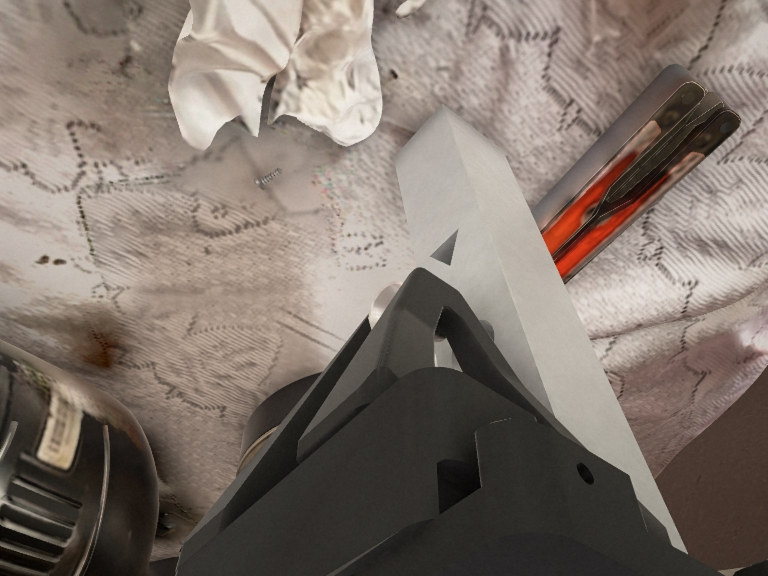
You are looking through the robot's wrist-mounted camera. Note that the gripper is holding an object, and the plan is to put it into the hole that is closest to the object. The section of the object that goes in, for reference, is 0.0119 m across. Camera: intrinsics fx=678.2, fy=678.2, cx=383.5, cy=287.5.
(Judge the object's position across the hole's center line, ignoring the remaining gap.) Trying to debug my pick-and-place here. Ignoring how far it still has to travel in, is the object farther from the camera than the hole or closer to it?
Closer

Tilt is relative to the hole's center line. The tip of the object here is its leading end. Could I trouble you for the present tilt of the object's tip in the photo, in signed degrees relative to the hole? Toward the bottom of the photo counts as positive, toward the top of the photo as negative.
-6°

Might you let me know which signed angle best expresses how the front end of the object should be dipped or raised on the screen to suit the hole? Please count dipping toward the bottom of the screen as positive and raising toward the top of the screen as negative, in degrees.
+6°

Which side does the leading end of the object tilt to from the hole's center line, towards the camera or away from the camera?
away
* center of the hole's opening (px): (472, 346)
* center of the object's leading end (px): (442, 331)
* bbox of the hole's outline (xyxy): [451, 319, 494, 374]
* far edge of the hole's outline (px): (456, 338)
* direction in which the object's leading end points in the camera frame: [0.73, 0.30, 0.61]
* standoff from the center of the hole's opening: 12 mm
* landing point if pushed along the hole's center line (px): (474, 349)
